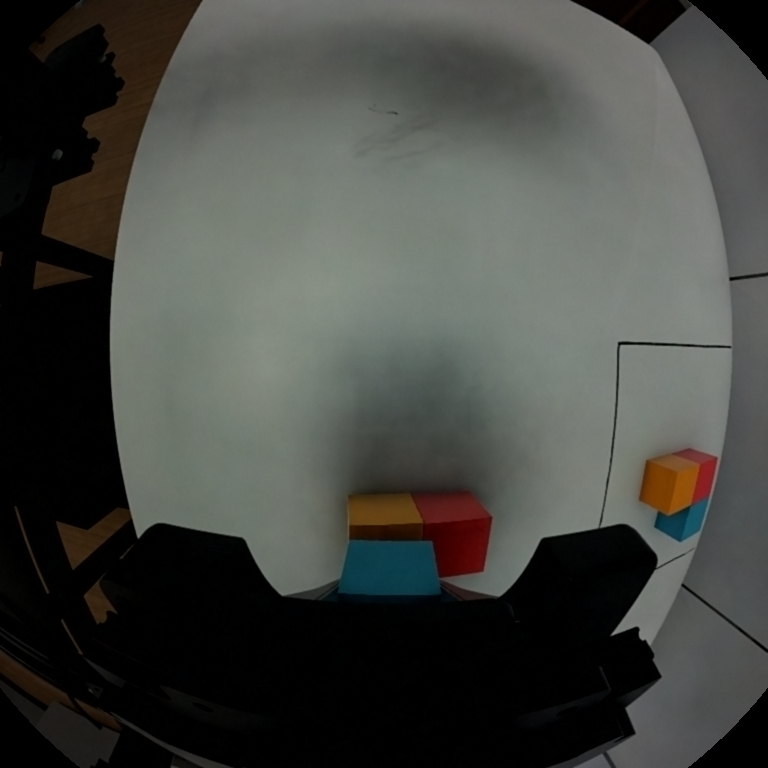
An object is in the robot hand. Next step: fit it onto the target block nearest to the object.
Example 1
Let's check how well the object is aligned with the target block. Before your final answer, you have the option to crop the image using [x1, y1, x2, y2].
[300, 470, 460, 630]
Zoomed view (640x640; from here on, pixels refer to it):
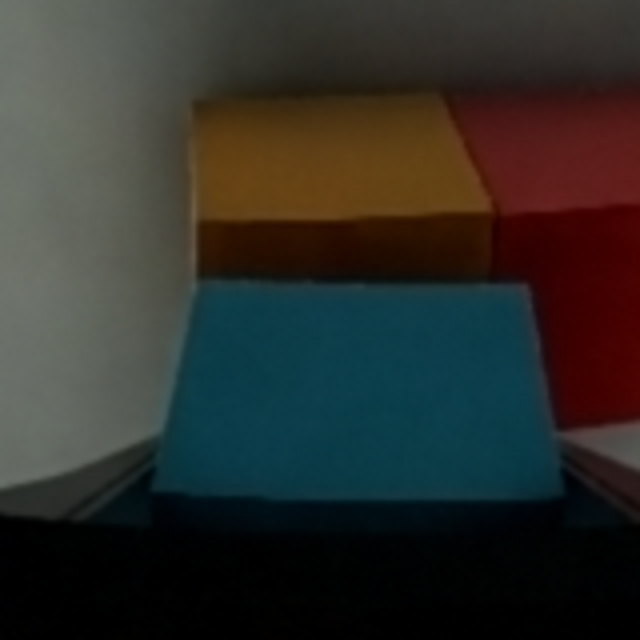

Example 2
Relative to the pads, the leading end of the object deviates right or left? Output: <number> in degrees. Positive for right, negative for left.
+1

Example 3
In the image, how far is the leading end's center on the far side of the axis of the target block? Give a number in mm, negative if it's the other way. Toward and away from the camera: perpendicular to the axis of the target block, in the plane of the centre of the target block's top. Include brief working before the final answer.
Leading end at (360, 408), target block at (343, 339)
Gap along the axis ≈ 16.6 mm
Pushed straight on, it lands at (344, 338)
Its miss has a component of 1.0 px toward the camera
Scale that way ≈ 5.74 px/mm
Offset = 1.0 / 5.74 = 0.2 mm
=> -0.2

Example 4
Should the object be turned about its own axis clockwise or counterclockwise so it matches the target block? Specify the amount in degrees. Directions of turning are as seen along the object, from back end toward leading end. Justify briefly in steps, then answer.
Across its leading end, its midline runs from (203, 403) to (517, 407)
Matched to the target block, that would run from (202, 401) to (517, 409)
So it's rolled about 1° counterclockwise
=> 1° clockwise

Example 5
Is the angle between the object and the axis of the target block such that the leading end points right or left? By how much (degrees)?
8° right

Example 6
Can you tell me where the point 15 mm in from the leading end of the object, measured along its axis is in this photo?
(358, 484)

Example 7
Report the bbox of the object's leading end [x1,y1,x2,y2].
[196, 278, 527, 517]

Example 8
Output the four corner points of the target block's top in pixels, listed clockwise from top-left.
(193, 220), (497, 208), (478, 438), (199, 454)

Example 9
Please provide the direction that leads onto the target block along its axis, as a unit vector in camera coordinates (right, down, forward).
[-0.11, -0.10, 0.99]

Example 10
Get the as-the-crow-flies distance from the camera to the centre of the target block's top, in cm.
19.3 cm

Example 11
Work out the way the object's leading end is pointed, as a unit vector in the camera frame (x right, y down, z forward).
[0.03, -0.12, 0.99]

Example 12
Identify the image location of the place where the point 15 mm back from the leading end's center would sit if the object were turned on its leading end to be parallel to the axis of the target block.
(376, 481)

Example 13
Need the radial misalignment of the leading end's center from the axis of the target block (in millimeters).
0.2
